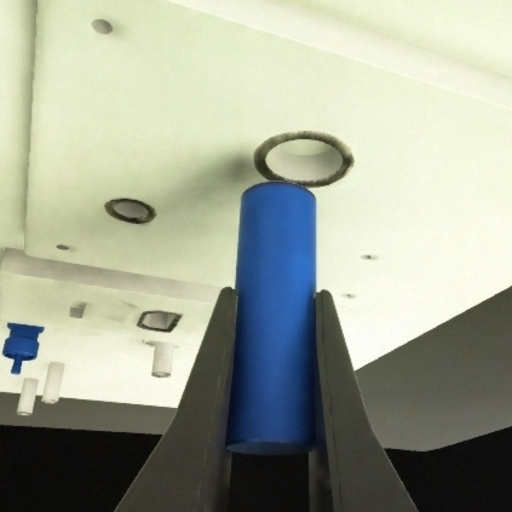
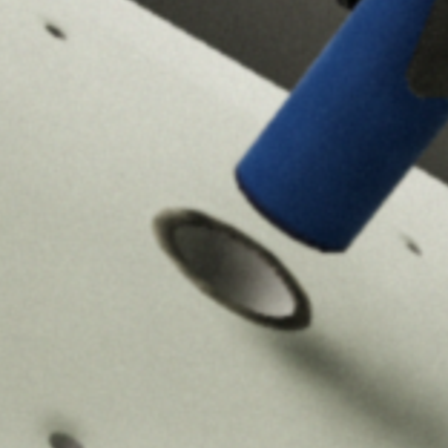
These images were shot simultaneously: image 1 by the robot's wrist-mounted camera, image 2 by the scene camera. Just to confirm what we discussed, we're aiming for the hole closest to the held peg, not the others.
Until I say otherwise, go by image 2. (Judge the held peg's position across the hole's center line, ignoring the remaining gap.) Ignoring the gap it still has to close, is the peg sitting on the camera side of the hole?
Yes
